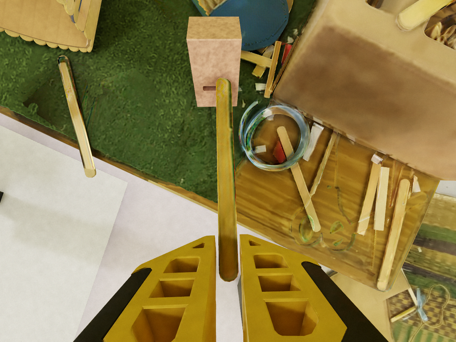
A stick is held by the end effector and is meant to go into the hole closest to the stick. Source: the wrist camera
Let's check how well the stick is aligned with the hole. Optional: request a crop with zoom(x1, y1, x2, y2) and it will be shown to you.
zoom(170, 40, 270, 140)
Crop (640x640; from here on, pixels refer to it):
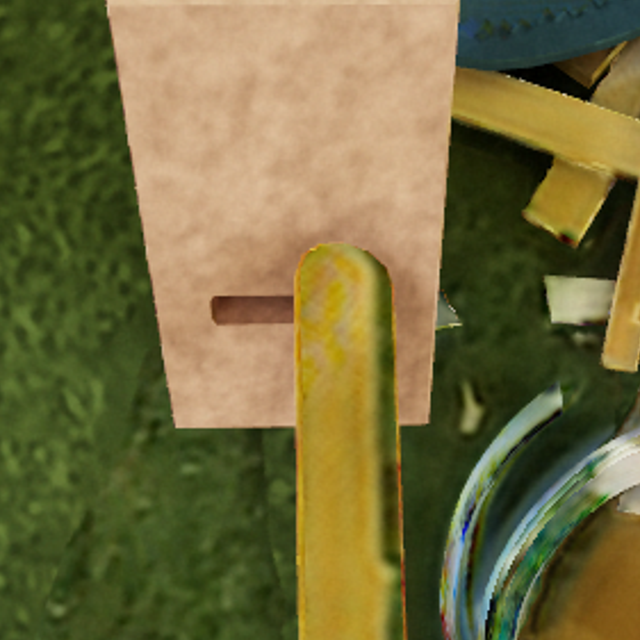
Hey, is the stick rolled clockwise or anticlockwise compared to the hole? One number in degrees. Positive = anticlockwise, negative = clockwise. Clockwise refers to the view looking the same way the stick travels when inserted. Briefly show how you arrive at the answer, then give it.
Across its leading end, its midline runs from (307, 240) to (378, 251)
Matched to the hole, that would run from (306, 246) to (379, 245)
So it's rolled about 12° clockwise
Answer: -12
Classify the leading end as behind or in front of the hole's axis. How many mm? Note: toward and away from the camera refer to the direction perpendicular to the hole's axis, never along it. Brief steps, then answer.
Leading end at (343, 246), hole at (265, 310)
Gap along the axis ≈ 2.8 mm
Pushed straight in, it lands at (342, 228)
Its miss has a component of 82.2 px toward the viewer
Scale that way ≈ 8.82 px/mm
Offset = 82.2 / 8.82 = 9.3 mm
Answer: 9.3 mm in front
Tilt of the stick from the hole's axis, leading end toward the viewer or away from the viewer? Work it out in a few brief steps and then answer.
If it were straight, the stick would be seen about 35° from end-on
It's seen about 51° from end-on
Its tail end leans 51 - 35 = 16° away from the viewer, so its leading end points toward the viewer
Answer: Toward
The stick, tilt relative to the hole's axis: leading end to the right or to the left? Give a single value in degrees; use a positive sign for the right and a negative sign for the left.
0
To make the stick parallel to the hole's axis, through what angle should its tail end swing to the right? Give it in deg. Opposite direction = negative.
0
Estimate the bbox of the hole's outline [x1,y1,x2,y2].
[209, 294, 320, 324]
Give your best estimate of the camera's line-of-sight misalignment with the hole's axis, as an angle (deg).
38
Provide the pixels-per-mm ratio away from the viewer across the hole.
8.3
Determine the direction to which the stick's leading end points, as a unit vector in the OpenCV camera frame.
[-0.03, -0.97, 0.23]
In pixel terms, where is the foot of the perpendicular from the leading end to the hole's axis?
(265, 327)
